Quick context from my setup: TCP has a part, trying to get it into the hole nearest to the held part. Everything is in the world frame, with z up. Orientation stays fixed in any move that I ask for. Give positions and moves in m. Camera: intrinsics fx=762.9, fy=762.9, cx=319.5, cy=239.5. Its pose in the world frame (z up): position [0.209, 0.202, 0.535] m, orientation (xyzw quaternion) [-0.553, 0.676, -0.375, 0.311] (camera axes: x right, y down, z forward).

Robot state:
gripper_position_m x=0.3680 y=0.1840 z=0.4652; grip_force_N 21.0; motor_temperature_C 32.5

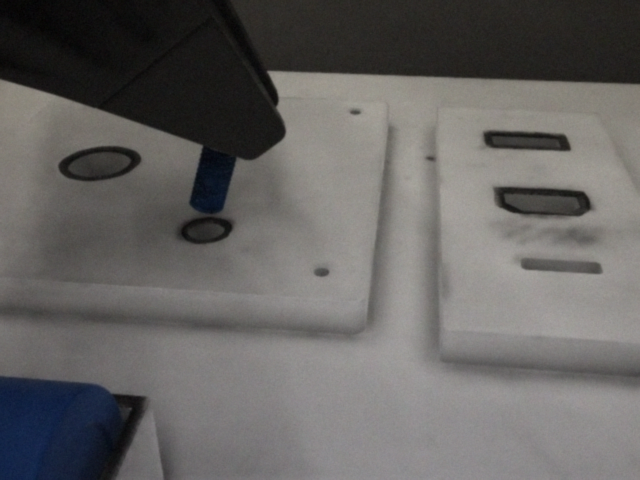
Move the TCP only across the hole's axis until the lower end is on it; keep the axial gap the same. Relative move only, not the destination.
x=-0.0041 y=0.0007 z=0.0000

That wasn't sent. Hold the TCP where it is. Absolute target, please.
x=0.3680 y=0.1840 z=0.4652
